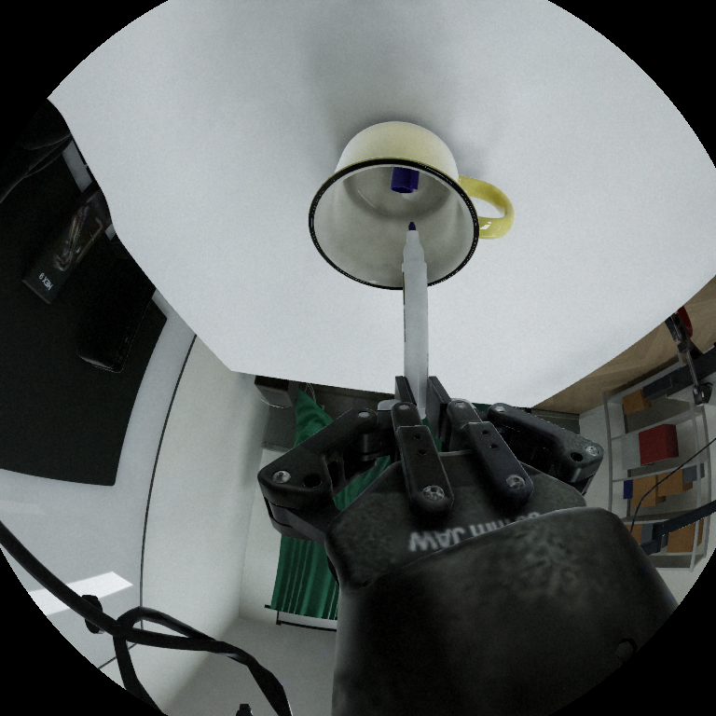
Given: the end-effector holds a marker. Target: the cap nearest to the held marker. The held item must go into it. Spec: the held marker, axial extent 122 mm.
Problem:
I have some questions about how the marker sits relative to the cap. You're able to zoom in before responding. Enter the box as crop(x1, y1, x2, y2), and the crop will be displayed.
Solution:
crop(360, 170, 470, 280)
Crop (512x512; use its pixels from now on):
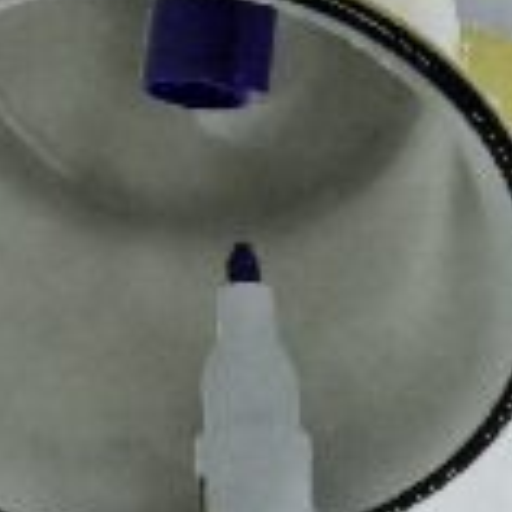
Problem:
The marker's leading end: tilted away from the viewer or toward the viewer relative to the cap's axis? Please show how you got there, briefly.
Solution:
If it were straight, the marker would be seen about 79° from end-on
It's seen about 66° from end-on
Its tail end leans 79 - 66 = 13° toward the viewer, so its leading end points away from the viewer
Answer: away
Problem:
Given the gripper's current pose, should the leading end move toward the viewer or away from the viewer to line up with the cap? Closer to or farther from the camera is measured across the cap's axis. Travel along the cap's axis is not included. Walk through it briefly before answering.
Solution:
Leading end at (241, 242), cap at (194, 95)
Gap along the axis ≈ 21.9 mm
Pushed straight in, it lands at (260, 94)
Its miss has a component of 10.7 px toward the viewer
Scale that way ≈ 2.02 px/mm
Offset = 10.7 / 2.02 = 5.3 mm
Answer: away
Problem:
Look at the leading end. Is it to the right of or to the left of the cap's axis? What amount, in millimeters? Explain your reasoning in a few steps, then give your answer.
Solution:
Leading end at (241, 242), cap at (194, 95)
Gap along the axis ≈ 21.9 mm
Pushed straight in, it lands at (260, 94)
Its miss has a component of 65.8 px to the right
Scale that way ≈ 7.27 px/mm
Offset = 65.8 / 7.27 = 9.1 mm
Answer: right, 9.1 mm
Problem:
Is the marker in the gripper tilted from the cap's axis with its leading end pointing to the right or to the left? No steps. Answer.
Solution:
left
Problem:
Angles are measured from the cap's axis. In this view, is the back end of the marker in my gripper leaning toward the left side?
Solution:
No
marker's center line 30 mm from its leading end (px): (253, 450)
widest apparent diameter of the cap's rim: 95 px
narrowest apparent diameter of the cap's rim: 26 px
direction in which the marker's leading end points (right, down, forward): [-0.01, -1.00, -0.06]
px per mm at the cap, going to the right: 7.2
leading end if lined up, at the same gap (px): (174, 239)
